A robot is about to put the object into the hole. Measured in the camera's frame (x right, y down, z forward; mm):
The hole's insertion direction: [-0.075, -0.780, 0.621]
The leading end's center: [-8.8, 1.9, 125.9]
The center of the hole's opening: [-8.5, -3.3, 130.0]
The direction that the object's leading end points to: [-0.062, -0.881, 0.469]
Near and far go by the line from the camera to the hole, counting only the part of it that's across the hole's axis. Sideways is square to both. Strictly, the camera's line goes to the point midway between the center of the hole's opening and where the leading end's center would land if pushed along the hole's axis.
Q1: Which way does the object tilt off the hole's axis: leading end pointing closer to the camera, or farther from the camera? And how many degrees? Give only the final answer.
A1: 10° closer
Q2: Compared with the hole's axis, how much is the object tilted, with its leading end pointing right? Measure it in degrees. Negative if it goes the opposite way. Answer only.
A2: 0
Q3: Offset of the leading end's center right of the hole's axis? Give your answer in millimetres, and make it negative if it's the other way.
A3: -1
